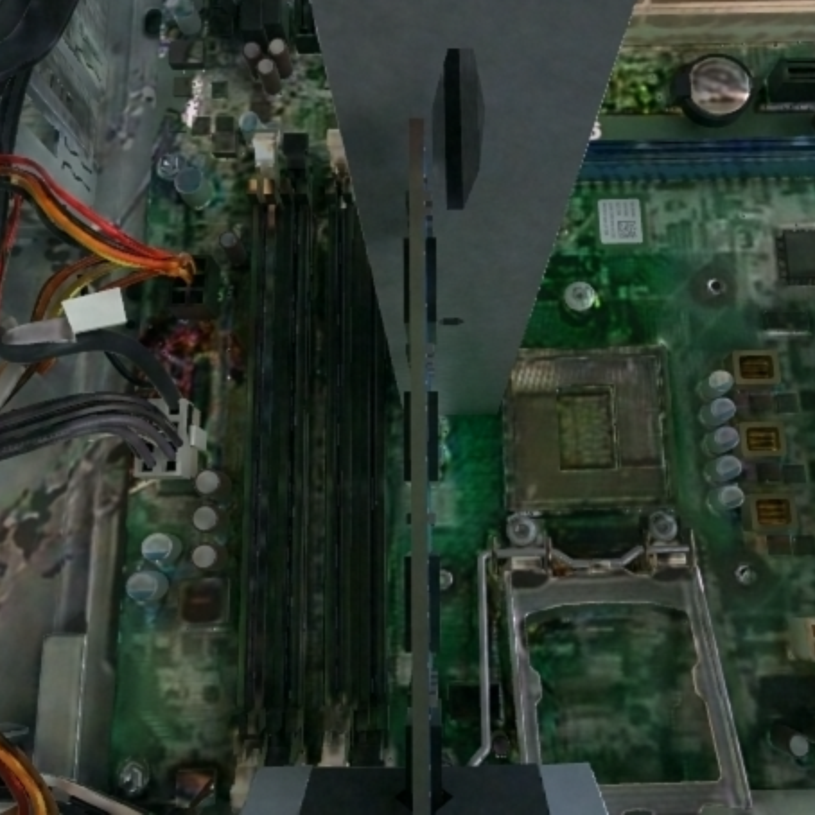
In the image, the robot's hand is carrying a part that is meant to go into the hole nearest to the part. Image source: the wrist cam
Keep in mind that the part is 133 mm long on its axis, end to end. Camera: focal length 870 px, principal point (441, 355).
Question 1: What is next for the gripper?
Tilt the part's rear end 4° closer to the camera, pivoting on its leading end. Move the part 4 mm right and 6 mm closer to the camera. Then guide it straight in.
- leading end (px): (420, 182)
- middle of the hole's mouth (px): (457, 143)
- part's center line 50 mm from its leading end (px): (424, 683)
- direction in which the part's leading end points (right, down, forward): [-0.01, -0.98, 0.18]
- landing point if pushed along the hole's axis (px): (420, 172)
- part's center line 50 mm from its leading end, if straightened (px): (426, 688)
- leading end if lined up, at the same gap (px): (457, 153)
